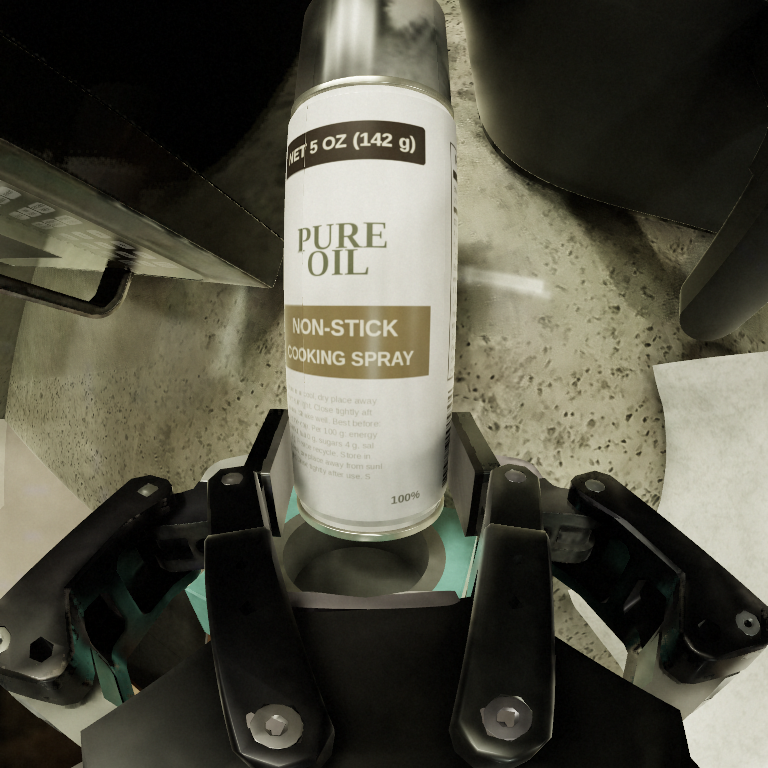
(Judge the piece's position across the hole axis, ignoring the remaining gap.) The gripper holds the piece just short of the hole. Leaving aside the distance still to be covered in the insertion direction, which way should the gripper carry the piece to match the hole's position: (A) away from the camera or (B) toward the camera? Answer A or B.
B
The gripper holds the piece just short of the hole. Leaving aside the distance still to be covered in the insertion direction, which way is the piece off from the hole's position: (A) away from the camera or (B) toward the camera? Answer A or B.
A
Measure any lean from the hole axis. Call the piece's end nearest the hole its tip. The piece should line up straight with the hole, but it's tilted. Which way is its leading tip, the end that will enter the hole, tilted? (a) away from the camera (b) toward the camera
b
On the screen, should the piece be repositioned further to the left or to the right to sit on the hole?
It should be repositioned further to the left.
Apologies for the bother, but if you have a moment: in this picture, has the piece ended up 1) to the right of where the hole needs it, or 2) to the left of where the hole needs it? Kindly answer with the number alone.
1
